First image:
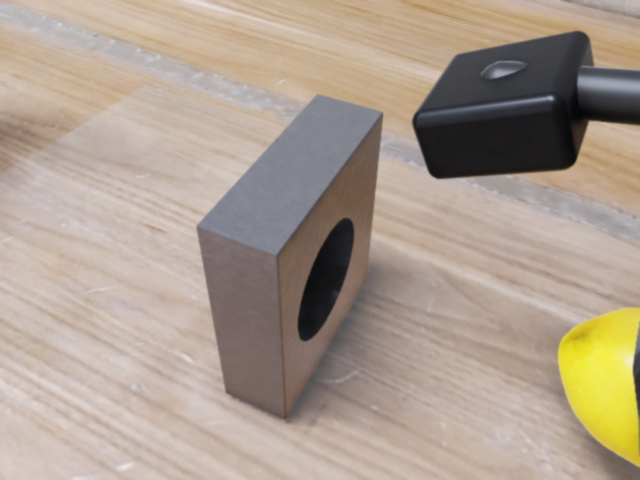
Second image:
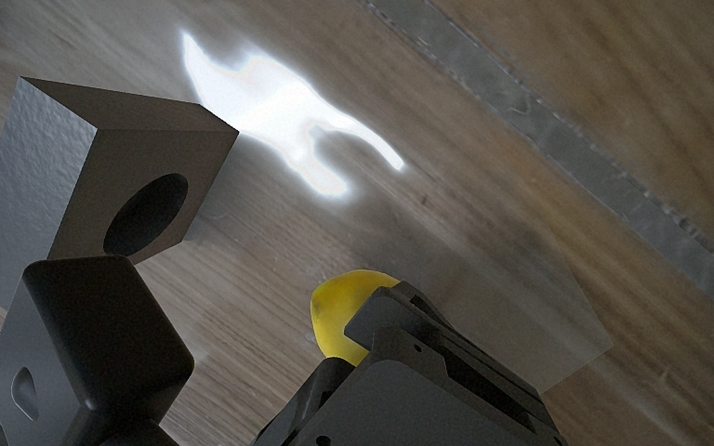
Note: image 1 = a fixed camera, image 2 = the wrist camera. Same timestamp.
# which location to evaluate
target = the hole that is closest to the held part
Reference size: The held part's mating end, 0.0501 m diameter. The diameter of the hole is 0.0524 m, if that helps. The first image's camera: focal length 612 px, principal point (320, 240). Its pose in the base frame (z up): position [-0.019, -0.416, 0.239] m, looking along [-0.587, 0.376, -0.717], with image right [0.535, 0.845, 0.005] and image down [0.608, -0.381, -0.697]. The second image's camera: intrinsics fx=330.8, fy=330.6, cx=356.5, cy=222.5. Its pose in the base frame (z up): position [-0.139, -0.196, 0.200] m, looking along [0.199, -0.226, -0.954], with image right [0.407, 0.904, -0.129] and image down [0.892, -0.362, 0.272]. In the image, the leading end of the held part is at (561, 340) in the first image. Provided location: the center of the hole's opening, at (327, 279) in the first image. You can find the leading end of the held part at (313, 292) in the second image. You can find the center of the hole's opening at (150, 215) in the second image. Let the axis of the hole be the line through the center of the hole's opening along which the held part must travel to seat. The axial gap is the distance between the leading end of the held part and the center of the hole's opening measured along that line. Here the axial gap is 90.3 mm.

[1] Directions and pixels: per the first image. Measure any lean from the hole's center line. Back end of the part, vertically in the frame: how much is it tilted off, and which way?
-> 7°, down
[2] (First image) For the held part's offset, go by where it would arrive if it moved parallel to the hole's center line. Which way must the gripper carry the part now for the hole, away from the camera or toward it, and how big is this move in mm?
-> Toward the camera, 10.8 mm.
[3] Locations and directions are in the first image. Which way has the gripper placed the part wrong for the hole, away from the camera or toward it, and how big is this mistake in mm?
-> Away from the camera, 10.8 mm.
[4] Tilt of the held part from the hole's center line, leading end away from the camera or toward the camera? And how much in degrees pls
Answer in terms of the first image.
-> Toward, 8°
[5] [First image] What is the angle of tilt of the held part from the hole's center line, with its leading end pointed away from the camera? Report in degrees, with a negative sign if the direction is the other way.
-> -8
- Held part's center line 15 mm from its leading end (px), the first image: (599, 360)
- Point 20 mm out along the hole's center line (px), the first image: (374, 297)
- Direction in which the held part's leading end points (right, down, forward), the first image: [-0.88, -0.45, 0.17]
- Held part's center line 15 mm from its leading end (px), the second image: (337, 306)
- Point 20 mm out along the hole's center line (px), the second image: (183, 238)
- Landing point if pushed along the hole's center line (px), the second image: (164, 193)
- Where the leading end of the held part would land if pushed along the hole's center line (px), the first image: (341, 262)
